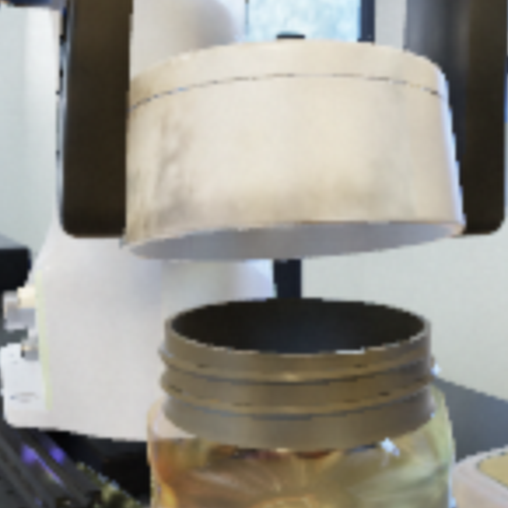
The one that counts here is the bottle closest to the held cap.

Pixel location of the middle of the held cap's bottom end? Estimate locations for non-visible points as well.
(292, 245)
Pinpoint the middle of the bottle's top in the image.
(297, 322)
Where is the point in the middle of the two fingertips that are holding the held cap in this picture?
(278, 236)
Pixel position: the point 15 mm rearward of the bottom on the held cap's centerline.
(285, 120)
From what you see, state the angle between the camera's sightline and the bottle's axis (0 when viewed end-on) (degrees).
78°
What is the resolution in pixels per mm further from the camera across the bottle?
1.7
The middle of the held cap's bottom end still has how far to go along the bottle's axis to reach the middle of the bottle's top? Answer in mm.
10 mm
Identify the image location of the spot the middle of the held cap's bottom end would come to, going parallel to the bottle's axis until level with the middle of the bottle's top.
(293, 328)
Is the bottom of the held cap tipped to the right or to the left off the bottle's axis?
right
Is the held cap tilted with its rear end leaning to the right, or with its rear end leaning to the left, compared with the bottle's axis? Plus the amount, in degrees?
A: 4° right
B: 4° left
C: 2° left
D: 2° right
B
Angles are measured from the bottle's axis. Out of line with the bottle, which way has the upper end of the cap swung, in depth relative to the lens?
Away from the lens
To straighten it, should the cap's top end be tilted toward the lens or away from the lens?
Toward the lens, 13 degrees.
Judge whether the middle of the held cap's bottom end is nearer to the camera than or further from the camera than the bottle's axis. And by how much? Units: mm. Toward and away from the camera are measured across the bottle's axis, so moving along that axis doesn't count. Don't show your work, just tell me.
nearer, 3 mm
